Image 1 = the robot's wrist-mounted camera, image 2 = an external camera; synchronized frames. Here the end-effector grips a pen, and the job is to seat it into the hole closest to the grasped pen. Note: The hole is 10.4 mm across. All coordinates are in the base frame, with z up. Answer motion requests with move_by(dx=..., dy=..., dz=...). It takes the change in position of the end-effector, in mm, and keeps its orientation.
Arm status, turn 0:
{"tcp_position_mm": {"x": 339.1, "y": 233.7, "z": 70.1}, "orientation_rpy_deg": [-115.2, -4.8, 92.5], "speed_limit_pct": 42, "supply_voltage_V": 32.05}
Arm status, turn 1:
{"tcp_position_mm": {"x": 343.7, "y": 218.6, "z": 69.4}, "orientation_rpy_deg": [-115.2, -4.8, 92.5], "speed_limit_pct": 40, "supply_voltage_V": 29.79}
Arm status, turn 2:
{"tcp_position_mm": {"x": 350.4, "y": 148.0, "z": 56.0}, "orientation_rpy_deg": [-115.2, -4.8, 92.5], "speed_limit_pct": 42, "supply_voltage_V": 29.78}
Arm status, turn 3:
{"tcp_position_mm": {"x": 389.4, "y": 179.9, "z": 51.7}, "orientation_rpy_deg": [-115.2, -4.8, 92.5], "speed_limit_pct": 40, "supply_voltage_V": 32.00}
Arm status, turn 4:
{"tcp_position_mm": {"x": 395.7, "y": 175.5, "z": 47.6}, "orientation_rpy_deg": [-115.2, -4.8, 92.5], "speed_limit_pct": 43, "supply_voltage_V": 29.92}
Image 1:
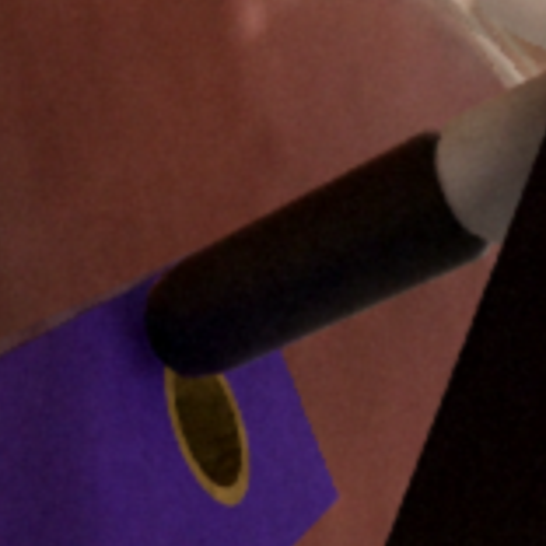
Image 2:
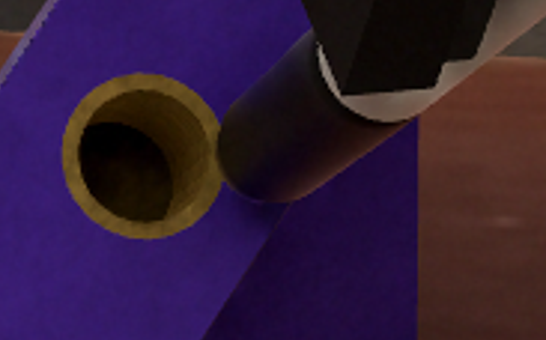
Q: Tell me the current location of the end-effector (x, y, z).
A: {"x": 395.7, "y": 175.5, "z": 47.6}

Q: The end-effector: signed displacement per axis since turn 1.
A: {"x": 52.0, "y": -43.1, "z": -21.8}

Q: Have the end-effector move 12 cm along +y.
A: move_by(dx=0.0, dy=120.0, dz=0.0)

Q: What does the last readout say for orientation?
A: [-115.2, -4.8, 92.5]
